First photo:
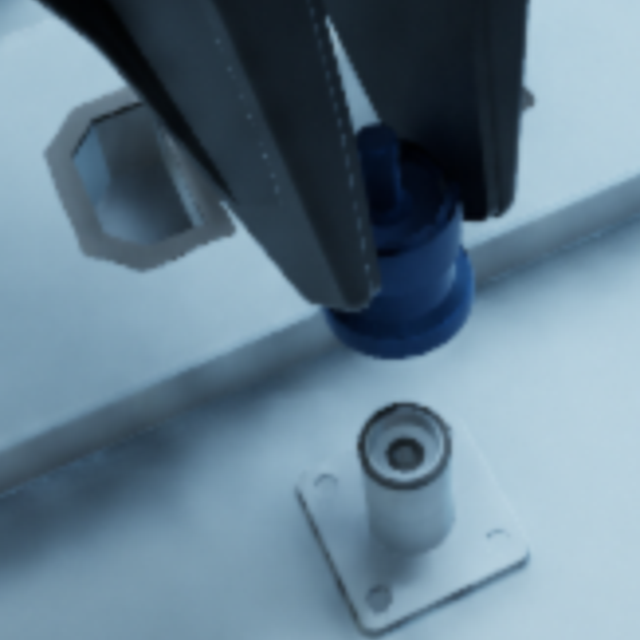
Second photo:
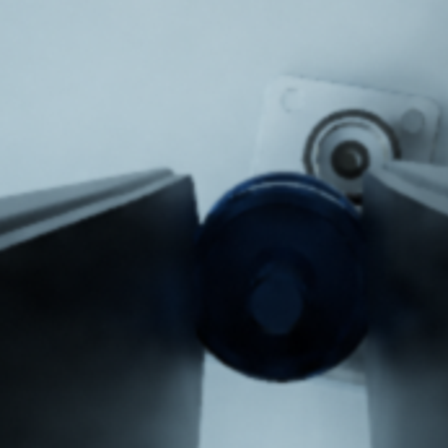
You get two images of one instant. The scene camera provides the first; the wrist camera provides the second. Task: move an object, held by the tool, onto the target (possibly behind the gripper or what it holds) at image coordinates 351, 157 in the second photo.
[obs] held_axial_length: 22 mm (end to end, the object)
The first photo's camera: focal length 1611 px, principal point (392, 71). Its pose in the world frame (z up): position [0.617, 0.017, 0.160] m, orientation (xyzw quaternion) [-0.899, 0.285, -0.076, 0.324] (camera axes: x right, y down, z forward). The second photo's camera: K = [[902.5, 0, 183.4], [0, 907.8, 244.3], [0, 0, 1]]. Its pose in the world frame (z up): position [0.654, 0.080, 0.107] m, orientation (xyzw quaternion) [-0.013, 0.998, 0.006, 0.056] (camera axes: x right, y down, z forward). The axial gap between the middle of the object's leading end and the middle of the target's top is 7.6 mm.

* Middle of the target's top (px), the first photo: (404, 443)
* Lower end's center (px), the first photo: (398, 297)
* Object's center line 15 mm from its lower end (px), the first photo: (382, 190)
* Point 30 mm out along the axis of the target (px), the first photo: (387, 262)
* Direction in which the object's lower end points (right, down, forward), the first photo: [0.09, 0.69, 0.72]
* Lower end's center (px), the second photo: (283, 258)
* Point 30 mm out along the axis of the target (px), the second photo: (393, 109)
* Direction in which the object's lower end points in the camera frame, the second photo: [0.13, -0.10, 0.99]
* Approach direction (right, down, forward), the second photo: [0.11, -0.01, 0.99]
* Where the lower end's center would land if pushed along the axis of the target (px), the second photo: (283, 256)
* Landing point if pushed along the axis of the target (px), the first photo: (401, 340)
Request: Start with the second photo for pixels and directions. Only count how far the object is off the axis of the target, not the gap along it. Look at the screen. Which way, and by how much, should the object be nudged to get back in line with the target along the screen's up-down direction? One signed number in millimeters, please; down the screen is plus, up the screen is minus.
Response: -9 mm
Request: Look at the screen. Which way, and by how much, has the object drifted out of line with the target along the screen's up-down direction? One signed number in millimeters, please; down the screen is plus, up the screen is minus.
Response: +9 mm
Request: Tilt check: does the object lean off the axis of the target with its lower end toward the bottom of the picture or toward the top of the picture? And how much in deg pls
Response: 5° up
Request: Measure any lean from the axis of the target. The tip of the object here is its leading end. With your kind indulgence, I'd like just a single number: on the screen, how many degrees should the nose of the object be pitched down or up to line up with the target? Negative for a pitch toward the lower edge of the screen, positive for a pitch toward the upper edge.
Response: -5°
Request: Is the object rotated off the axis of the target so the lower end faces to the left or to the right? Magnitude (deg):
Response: 1° right
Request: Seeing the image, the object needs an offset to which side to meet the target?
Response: The right
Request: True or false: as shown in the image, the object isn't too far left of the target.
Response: False
